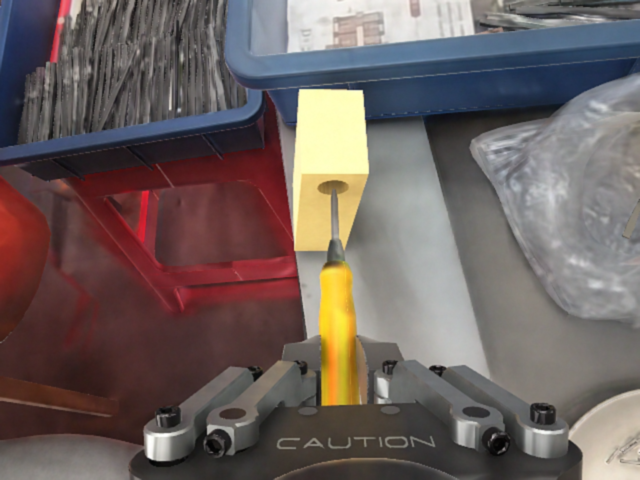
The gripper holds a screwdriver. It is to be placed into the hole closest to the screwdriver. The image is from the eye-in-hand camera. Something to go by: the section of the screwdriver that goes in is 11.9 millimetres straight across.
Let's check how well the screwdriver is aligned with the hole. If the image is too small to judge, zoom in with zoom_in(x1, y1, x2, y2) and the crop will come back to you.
zoom_in(270, 150, 390, 270)
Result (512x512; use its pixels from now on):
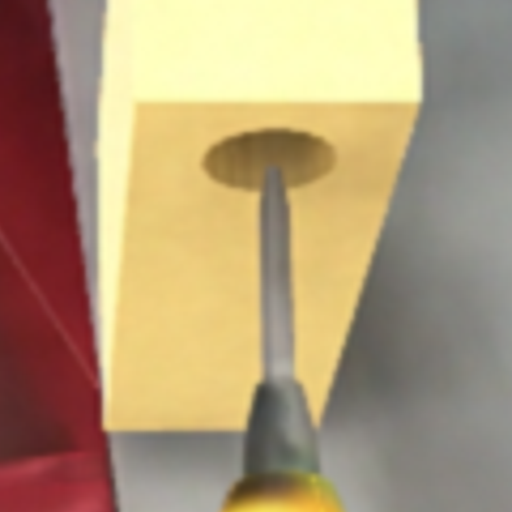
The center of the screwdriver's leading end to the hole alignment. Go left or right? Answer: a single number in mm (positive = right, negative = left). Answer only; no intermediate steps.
-0.3
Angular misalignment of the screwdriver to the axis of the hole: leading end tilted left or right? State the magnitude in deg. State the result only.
1 deg right
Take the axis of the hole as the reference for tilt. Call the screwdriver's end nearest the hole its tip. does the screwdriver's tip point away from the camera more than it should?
yes
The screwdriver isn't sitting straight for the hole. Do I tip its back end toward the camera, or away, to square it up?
Away
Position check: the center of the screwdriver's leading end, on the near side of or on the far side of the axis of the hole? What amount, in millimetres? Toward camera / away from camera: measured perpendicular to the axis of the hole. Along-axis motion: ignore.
0.9 mm to the near side
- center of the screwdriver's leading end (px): (273, 168)
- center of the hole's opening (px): (269, 161)
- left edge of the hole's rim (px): (201, 164)
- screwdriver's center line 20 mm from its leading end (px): (277, 334)
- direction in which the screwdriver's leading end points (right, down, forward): [-0.01, -0.90, 0.44]
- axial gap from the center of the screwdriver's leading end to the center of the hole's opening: 1.4 mm
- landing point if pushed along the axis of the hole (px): (272, 157)
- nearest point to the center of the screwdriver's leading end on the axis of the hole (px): (270, 172)
